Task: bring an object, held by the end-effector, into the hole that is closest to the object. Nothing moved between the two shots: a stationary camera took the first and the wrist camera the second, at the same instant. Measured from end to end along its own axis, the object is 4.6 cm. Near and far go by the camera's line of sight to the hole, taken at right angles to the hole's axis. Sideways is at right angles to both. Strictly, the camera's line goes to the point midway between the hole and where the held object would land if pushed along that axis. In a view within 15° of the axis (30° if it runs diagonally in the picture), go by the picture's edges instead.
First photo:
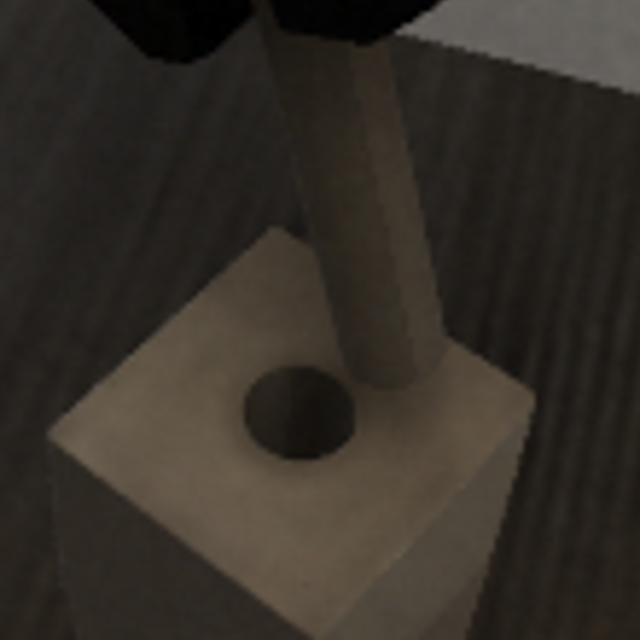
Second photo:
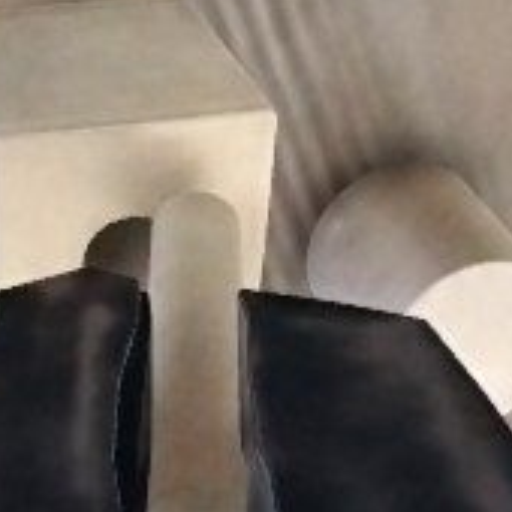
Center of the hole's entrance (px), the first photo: (300, 411)
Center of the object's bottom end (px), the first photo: (395, 355)
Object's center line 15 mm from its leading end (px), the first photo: (361, 207)
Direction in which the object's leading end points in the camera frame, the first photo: [0.22, 0.81, 0.54]
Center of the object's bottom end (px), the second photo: (196, 228)
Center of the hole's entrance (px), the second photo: (129, 258)
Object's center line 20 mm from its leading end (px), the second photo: (196, 344)
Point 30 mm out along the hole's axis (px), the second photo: (237, 437)
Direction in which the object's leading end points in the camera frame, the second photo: [0.02, -0.53, 0.85]
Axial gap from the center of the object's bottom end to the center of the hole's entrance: 5.6 mm
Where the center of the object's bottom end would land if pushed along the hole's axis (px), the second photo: (177, 199)
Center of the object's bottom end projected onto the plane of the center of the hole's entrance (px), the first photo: (388, 395)

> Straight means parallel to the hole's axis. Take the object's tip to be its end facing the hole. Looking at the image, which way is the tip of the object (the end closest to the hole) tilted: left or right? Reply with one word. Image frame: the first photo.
right

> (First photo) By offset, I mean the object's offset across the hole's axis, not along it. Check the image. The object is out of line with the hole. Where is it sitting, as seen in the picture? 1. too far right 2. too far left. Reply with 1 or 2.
1

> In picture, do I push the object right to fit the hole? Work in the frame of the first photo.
No

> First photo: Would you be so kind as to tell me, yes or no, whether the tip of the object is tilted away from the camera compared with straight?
No

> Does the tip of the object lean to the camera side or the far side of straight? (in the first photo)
It leans to the camera side, by 11°.

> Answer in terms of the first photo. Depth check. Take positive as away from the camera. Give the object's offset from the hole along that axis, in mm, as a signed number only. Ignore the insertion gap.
+2.9

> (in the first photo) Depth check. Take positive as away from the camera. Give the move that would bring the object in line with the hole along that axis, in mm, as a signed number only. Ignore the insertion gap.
-2.9
